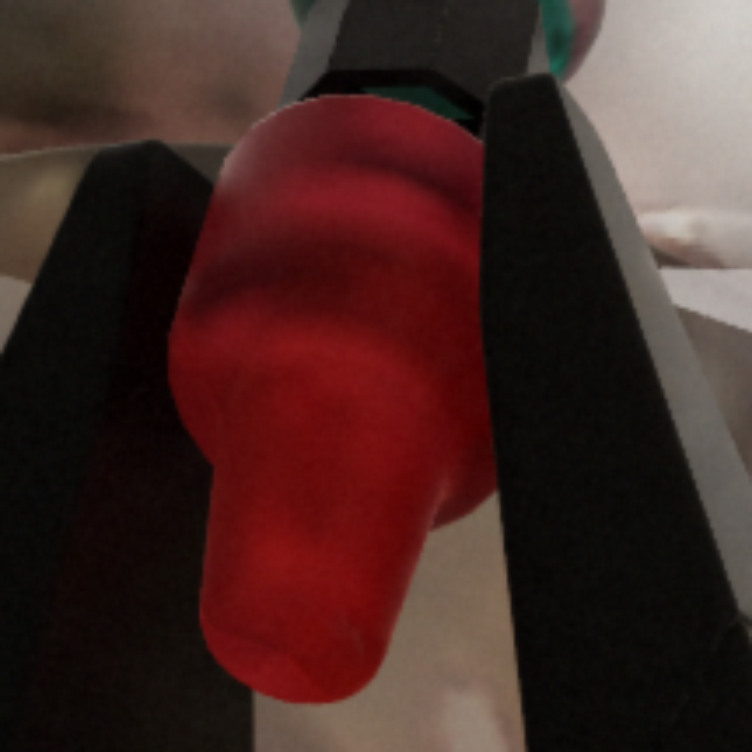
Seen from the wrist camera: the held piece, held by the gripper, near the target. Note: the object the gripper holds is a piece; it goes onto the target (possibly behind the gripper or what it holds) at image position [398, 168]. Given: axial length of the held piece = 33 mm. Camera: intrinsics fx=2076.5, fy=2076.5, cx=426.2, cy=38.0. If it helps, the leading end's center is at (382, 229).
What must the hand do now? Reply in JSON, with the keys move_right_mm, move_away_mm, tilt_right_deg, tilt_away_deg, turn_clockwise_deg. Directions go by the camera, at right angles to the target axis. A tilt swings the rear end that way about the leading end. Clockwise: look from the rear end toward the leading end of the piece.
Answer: {"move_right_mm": 0.1, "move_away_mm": -1.6, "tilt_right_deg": 1, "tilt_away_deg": 4, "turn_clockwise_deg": 0}
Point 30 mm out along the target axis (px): (306, 543)
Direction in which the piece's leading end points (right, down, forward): [0.16, -0.54, 0.82]
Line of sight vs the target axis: 42 degrees
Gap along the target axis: 4 mm
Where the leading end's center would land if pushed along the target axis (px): (393, 186)
